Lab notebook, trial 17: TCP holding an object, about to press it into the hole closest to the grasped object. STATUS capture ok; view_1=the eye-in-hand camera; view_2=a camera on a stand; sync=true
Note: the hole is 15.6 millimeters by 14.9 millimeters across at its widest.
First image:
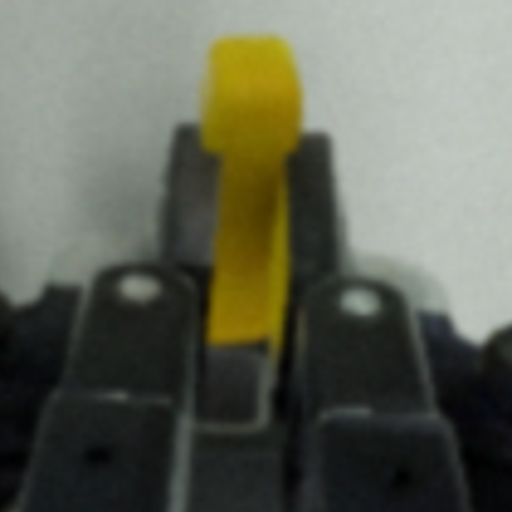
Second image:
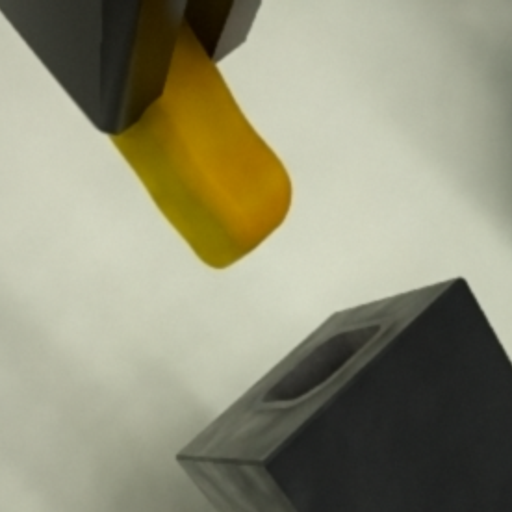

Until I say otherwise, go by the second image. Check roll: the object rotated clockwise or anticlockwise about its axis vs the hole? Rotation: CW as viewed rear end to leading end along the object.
Anticlockwise
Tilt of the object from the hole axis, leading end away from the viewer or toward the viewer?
Away
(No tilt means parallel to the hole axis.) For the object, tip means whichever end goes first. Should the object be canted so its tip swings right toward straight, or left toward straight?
Right
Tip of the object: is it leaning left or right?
Left.
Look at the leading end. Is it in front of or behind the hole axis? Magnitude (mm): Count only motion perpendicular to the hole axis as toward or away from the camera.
Behind, 1 mm
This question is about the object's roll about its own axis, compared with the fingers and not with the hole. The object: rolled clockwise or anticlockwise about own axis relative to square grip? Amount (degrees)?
Anticlockwise, 8 deg
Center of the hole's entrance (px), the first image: [214, 387]
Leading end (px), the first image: [229, 322]
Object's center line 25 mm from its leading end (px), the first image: [239, 213]
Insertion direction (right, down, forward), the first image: [-0.07, 0.66, 0.75]
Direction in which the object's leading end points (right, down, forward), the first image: [-0.08, 0.62, 0.78]
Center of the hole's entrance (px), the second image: [318, 364]
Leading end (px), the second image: [255, 248]
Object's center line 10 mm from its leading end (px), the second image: [211, 176]
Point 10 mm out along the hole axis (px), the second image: [277, 302]
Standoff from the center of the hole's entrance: 17 mm
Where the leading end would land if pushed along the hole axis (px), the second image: [326, 356]
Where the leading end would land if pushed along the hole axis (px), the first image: [225, 387]
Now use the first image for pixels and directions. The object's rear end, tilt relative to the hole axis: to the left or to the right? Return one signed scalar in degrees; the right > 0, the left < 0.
+1
